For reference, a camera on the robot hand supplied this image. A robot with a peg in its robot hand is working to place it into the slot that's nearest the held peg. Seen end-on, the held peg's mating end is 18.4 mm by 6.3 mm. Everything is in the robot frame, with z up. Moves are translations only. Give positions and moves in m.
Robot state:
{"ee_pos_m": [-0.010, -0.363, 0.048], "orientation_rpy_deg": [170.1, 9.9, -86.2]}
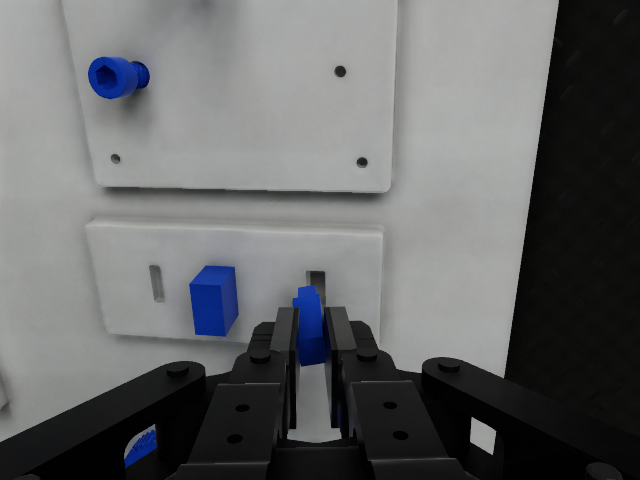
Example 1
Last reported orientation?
[170.1, 9.9, -86.2]
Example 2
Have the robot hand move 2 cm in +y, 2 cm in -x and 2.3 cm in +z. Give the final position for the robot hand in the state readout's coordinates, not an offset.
[-0.030, -0.343, 0.071]
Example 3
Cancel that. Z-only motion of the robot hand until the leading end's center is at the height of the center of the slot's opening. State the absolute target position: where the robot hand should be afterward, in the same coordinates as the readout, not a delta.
[-0.010, -0.363, 0.036]
